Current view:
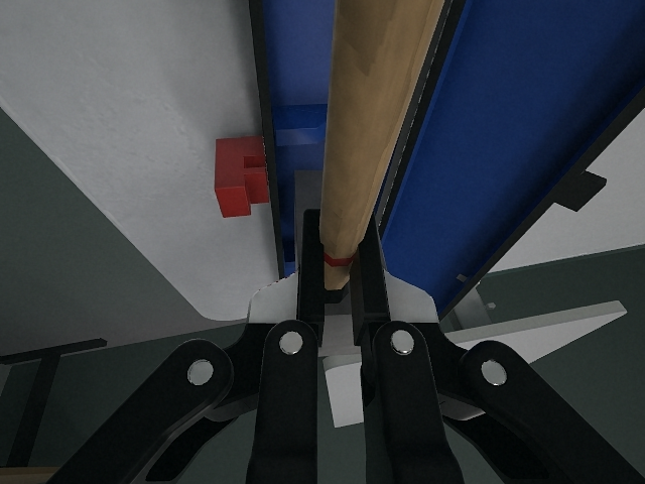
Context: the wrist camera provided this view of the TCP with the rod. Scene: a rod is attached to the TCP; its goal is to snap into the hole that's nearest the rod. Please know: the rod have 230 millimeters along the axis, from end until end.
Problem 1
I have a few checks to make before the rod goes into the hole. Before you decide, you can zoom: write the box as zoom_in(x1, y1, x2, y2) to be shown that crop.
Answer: zoom_in(250, 180, 400, 330)
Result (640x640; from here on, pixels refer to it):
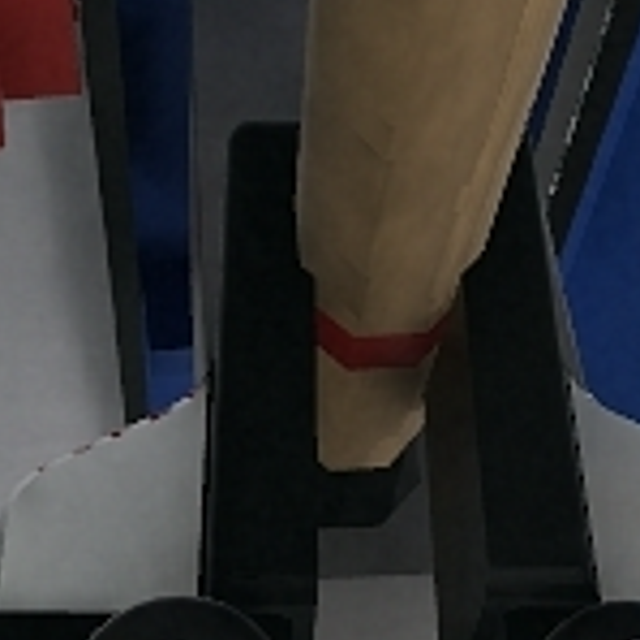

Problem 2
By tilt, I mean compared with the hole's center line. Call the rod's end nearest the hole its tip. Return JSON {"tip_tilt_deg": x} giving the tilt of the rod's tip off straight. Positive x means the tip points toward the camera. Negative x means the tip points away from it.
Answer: {"tip_tilt_deg": -9}
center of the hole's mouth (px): (340, 456)
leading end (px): (351, 406)
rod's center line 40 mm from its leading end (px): (398, 173)
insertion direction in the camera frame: [-0.07, 0.59, 0.81]

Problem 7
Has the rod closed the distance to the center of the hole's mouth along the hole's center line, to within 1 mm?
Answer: no
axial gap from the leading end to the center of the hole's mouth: 9.6 mm
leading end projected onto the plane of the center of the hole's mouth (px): (342, 457)
